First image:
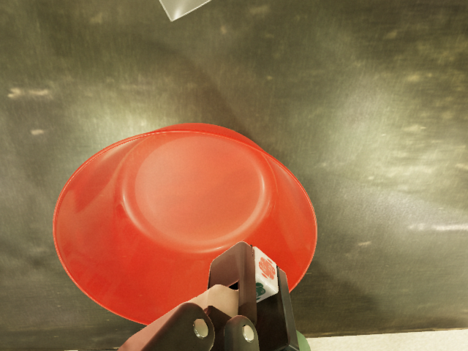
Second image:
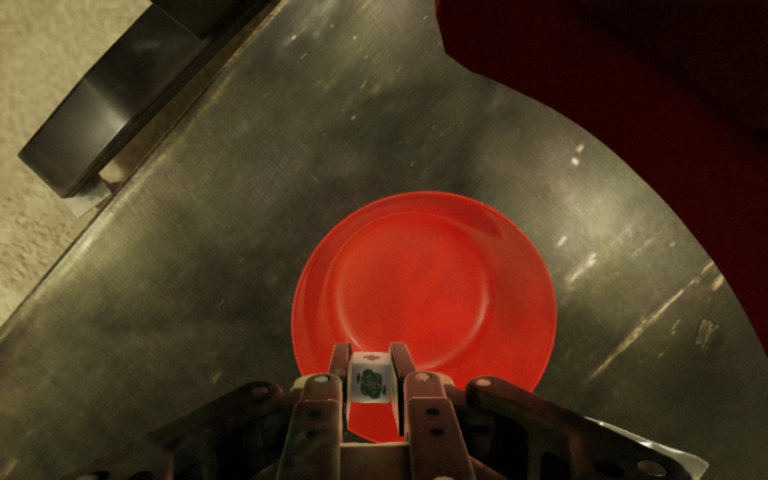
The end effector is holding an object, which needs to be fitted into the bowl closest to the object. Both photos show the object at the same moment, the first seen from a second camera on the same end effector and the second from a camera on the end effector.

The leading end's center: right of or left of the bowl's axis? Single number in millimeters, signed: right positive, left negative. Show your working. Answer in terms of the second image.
Leading end at [370, 369], bowl at [425, 327]
Gap along the axis ≈ 3.4 mm
Pushed straight in, it lands at [370, 365]
Its miss has a component of 61.4 px left
Scale that way ≈ 2.25 px/mm
Offset = 61.4 / 2.25 = 27.3 mm
Answer: -27.3

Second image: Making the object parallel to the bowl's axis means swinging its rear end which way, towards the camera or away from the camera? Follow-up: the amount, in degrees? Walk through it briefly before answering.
If it were straight, the object would be seen about 27° from end-on
It's seen about 20° from end-on
Its rear end leans 27 - 20 = 7° towards the camera, so its leading end points away from the camera
Answer: 7 deg away

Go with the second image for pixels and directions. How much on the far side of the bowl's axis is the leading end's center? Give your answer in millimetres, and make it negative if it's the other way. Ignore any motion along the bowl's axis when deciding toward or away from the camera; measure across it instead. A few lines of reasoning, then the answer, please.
The second image: leading end at [370, 369], bowl at [425, 327]
The first image: leading end at [252, 261], bowl at [188, 250]
Let g be the gap along the axis, d the offset away from the second image's camera, and s the offset to the right in the second image
s ≈ -27.2 mm
In the second image it looks 8.1 mm out along the axis: 0.39 g + 0.91 d + 0.18 s = 8.1
In the first image it looks 2.4 mm out along the axis: 0.69 g - 0.65 d - 0.31 s = 2.4
Solving: g = 3.4 mm, d = 12.8 mm
Answer: 12.8
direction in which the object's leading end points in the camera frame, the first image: [0.04, -0.57, 0.82]
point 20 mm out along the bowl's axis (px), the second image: [432, 345]
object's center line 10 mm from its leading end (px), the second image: [370, 378]
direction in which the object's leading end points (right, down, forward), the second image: [-0.05, -0.05, 1.00]
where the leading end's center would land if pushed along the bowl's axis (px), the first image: [252, 256]
